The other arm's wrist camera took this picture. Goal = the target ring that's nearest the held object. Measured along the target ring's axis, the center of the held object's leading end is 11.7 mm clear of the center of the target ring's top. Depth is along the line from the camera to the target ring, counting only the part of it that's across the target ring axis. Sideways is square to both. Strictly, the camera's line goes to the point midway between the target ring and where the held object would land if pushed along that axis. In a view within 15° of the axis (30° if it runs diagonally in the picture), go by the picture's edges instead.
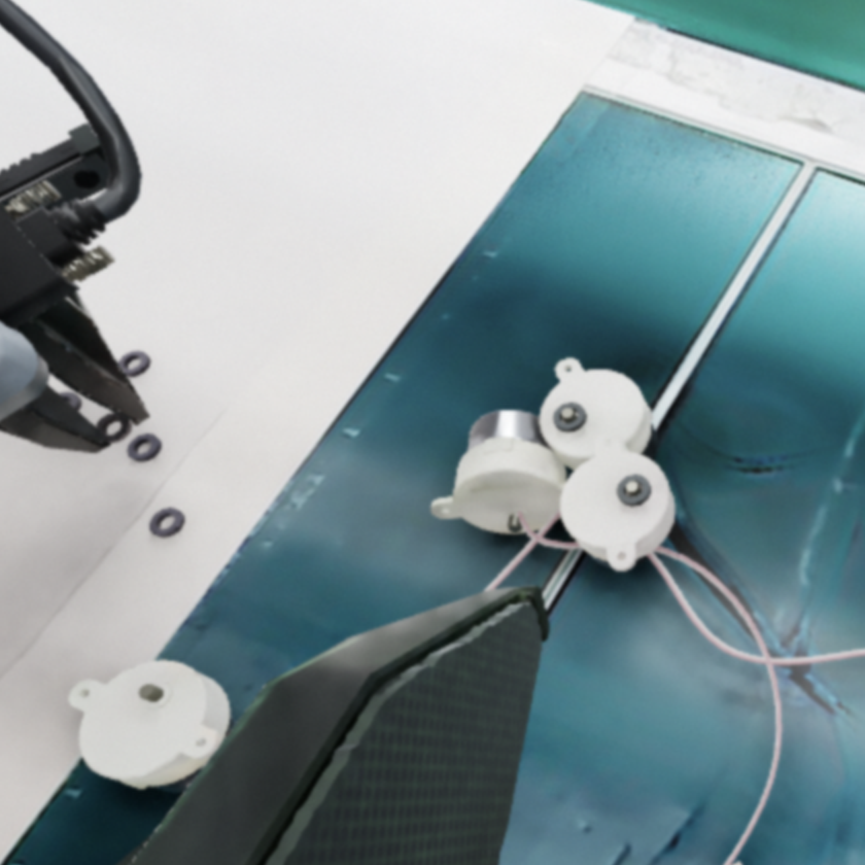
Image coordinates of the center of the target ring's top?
(142, 446)
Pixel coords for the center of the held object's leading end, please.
(115, 429)
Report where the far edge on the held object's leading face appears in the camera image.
(104, 421)
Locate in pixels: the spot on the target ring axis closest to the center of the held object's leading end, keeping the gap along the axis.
(117, 428)
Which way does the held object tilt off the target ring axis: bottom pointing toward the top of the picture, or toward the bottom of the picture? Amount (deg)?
up, 3 deg
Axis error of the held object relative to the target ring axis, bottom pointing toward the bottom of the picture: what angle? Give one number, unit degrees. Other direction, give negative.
-3
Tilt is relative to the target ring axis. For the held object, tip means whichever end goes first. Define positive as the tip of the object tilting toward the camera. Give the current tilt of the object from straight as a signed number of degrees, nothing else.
-7
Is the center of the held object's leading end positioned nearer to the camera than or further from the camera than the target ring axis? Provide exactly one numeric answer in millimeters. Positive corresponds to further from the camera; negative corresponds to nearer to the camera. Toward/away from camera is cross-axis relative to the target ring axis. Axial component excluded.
0.1
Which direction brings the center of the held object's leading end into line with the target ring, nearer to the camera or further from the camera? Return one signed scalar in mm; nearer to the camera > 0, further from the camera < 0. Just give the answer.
0.1
